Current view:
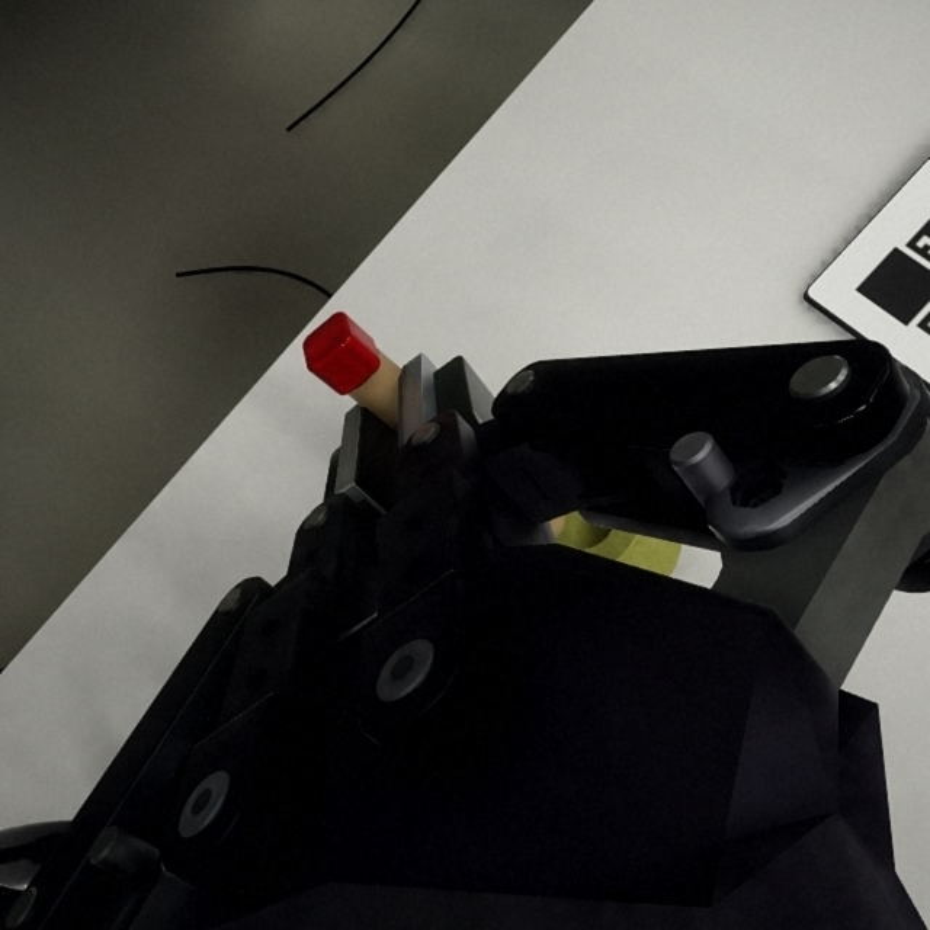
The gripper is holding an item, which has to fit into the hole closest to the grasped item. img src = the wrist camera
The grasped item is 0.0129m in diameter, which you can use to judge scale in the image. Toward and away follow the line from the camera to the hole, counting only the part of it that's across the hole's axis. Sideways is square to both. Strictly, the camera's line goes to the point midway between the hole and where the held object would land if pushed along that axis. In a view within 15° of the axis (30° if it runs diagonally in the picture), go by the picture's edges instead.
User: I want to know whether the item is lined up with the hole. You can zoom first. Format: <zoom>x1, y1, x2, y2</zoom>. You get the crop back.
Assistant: <zoom>440, 430, 650, 640</zoom>
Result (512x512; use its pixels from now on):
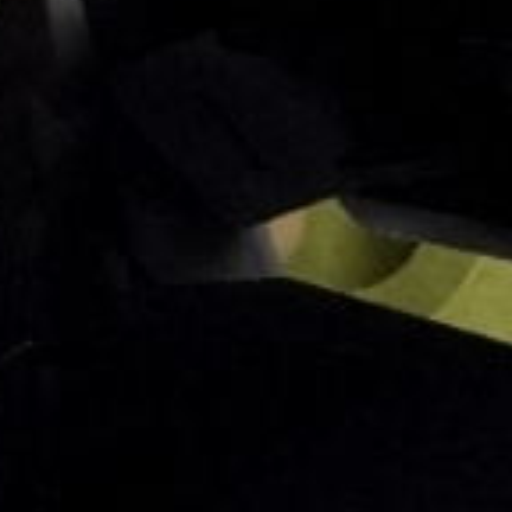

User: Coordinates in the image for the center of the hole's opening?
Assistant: [371, 228]

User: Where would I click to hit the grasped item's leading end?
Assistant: [251, 227]

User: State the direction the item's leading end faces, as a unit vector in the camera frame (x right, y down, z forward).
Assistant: [0.56, 0.47, 0.68]

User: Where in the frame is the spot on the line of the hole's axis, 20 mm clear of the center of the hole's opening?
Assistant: [266, 136]

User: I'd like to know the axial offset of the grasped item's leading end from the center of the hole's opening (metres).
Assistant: 0.0175 m

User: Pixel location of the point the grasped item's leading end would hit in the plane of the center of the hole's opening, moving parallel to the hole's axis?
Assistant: [345, 305]

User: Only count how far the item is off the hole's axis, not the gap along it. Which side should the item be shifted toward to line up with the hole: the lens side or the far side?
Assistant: the far side

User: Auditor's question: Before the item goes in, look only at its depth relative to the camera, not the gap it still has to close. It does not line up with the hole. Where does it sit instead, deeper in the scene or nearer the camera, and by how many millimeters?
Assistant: Nearer the camera, 5.1 mm

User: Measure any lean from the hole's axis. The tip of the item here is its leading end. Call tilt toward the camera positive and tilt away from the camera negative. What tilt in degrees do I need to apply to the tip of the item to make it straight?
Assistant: +11°

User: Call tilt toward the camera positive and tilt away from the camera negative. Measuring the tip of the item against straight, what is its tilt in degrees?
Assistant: -11°

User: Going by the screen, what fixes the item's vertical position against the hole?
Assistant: Bring it higher

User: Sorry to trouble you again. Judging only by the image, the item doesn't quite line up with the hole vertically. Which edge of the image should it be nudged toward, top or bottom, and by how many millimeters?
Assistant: Top, 8.6 mm

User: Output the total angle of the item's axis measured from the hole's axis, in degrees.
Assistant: 11°
